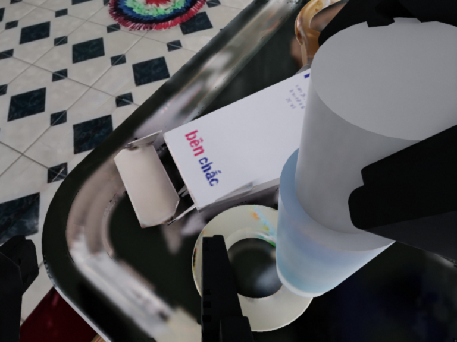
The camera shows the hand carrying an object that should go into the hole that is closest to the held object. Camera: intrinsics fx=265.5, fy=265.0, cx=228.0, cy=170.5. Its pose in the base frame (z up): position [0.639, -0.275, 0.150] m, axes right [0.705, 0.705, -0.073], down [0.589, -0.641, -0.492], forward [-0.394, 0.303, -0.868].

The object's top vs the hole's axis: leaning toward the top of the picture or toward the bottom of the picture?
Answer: Up

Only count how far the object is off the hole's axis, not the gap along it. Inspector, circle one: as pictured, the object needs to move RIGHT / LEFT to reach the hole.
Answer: Left

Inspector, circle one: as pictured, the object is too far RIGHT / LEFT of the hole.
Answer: Right

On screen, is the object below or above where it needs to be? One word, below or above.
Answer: below

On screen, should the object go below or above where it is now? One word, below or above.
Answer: above

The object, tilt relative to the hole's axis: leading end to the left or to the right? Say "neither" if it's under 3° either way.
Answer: Right

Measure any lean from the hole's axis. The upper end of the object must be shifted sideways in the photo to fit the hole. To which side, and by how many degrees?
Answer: Right, 4°

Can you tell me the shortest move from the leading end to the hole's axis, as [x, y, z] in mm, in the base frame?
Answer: [-15.3, -11.1, 0.0]

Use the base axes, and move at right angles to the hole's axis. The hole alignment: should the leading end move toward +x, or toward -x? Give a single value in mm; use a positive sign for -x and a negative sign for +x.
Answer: 15

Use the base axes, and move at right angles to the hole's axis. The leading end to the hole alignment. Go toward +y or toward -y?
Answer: -y

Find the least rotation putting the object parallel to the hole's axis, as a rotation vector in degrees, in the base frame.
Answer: [-1, 4, 0]

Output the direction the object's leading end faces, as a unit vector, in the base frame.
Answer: [0.07, 0.03, -1.00]

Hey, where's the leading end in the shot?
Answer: (305, 266)

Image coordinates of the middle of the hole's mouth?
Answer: (253, 260)

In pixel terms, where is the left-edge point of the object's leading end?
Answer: (275, 266)

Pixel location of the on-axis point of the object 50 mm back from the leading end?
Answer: (331, 215)

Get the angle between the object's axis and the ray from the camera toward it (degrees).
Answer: 13°

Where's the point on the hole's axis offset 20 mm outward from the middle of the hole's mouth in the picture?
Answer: (254, 248)

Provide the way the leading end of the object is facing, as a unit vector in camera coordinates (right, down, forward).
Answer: [0.14, 0.51, 0.85]

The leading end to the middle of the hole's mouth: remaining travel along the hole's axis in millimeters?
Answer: Hard to tell from nearly end-on: roughly 0 to 10 mm. A look from the side would help.

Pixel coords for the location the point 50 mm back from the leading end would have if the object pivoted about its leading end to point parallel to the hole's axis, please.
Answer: (349, 221)

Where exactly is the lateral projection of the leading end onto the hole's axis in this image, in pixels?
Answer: (253, 258)
